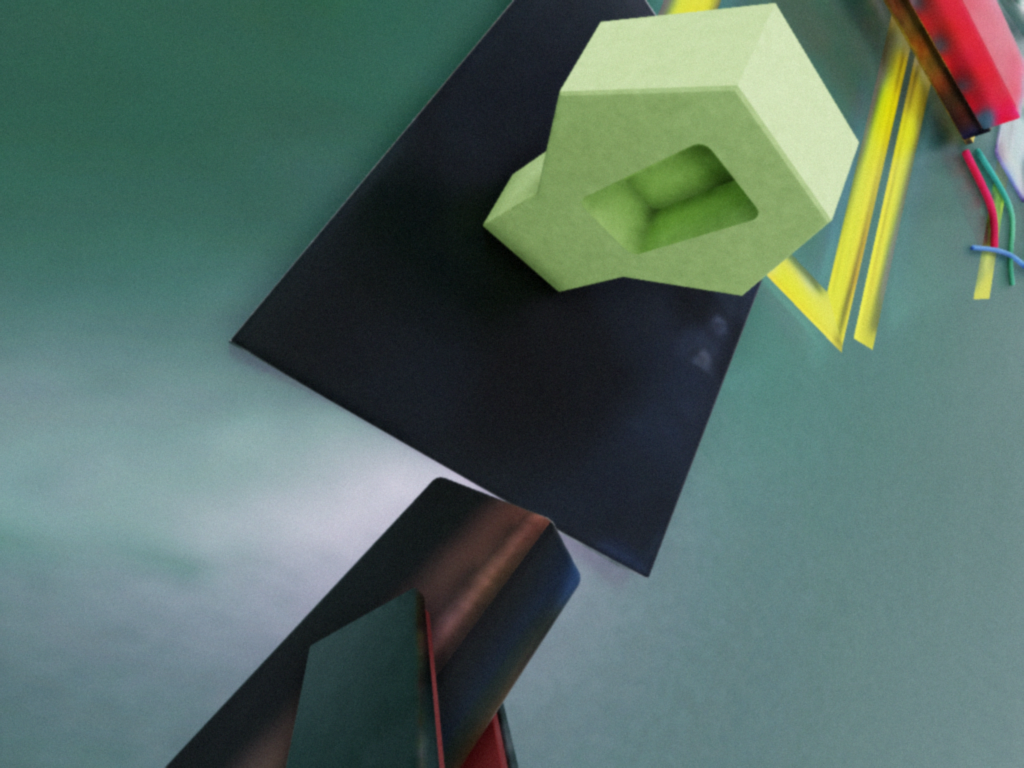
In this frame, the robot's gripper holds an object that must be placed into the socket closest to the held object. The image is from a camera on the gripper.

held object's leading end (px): [507, 521]
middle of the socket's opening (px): [661, 208]
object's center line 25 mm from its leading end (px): [443, 602]
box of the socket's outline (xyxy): [577, 139, 763, 256]
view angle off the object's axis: 71°
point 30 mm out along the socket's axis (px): [618, 299]
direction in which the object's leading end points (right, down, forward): [0.60, -0.63, 0.50]
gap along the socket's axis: 89.2 mm
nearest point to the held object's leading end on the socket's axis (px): [515, 519]
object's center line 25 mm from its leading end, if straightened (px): [462, 616]
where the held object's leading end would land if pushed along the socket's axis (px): [636, 249]
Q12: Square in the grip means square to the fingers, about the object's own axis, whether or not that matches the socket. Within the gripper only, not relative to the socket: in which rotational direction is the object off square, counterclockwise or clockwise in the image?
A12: Clockwise
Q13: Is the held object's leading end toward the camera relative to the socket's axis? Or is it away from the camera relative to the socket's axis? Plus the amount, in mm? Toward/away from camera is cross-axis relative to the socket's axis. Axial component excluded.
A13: away, 21.4 mm
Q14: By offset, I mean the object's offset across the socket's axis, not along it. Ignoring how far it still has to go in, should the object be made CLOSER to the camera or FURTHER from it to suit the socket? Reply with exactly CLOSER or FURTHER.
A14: CLOSER
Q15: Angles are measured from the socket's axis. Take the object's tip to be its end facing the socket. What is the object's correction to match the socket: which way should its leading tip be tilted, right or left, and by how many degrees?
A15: Left, 12 degrees
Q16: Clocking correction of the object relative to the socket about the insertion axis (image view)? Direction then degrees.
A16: CCW 16 deg
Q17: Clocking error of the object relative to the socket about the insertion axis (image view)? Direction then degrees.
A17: CW 16 deg
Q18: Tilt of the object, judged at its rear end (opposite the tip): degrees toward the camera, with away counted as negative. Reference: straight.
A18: 16°
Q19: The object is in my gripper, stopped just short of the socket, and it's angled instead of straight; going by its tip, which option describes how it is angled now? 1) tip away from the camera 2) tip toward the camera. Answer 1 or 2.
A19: 1
